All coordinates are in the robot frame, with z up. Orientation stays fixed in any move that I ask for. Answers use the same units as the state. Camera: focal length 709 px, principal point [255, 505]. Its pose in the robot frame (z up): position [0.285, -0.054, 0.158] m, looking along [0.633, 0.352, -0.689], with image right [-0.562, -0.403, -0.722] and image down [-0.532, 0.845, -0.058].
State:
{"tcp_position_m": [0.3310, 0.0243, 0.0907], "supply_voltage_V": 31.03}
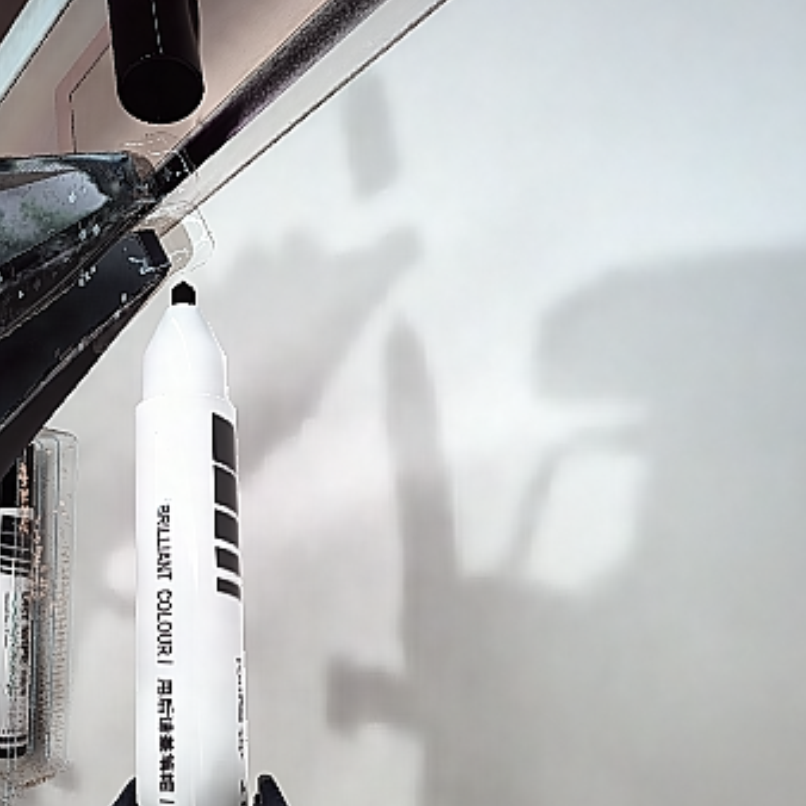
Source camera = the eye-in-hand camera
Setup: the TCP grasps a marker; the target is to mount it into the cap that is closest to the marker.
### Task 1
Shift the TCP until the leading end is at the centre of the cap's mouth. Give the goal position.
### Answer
[0.3555, -0.0010, 0.0918]
